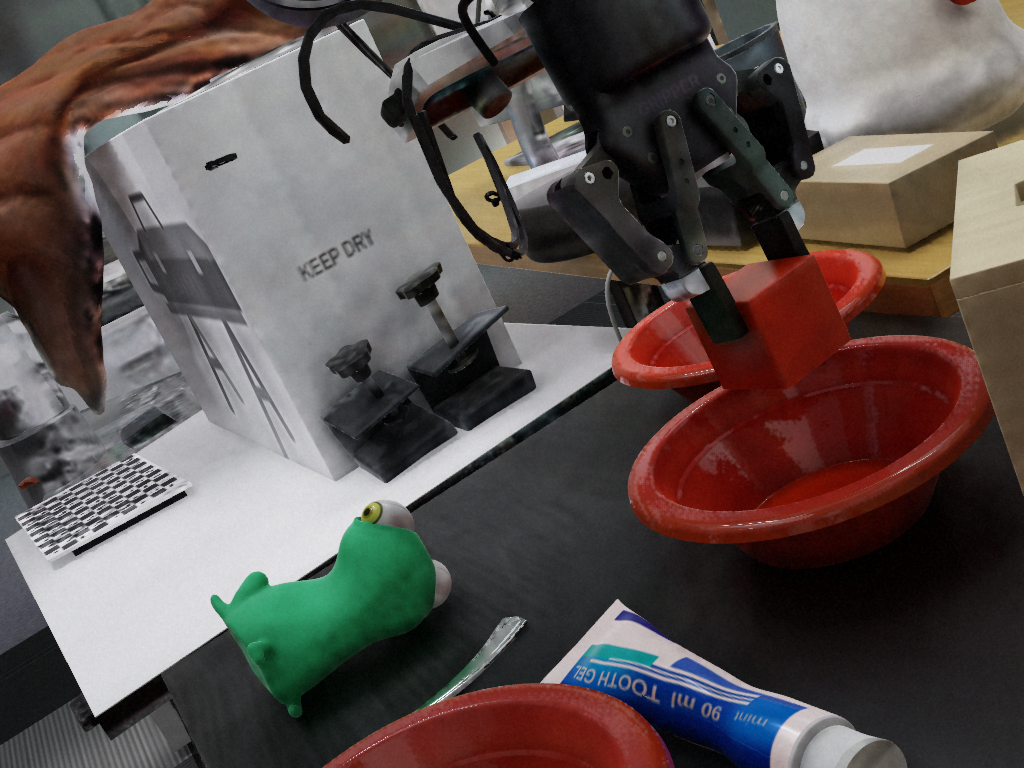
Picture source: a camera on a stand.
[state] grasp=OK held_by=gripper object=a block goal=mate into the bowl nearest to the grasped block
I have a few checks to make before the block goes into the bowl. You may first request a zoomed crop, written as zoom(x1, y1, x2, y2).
zoom(394, 0, 1024, 630)
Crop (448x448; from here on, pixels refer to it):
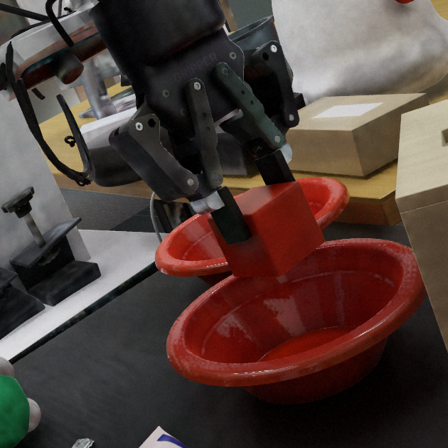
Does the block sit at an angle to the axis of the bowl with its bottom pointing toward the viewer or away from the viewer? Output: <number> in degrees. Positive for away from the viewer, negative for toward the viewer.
-3
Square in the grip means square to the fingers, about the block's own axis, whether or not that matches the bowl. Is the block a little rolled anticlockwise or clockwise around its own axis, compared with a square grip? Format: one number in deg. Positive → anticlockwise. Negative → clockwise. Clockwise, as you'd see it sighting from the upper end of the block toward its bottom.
-1
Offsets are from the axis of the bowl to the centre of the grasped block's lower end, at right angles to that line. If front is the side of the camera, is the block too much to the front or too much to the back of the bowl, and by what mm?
Too much to the back, 18.8 mm.
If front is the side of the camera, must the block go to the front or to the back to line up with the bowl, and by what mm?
To the front, 18.8 mm.
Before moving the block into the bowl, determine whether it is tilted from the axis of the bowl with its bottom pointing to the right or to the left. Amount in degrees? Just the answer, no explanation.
Right, 3°
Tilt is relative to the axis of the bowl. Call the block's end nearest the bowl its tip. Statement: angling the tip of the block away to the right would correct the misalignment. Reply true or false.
false
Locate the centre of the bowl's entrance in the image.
(288, 300)
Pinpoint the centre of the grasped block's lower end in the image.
(279, 259)
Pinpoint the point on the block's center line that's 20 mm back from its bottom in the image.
(267, 234)
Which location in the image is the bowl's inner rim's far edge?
(273, 261)
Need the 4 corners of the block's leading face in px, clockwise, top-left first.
(233, 277), (277, 244), (326, 241), (280, 277)
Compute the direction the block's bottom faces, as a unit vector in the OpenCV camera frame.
[0.45, 0.86, 0.24]
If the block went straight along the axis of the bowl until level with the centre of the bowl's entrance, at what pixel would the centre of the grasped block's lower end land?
(290, 287)
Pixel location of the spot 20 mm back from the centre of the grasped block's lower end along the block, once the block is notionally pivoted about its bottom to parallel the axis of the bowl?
(268, 233)
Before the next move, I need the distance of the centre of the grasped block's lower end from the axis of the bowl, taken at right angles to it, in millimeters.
19.2 mm
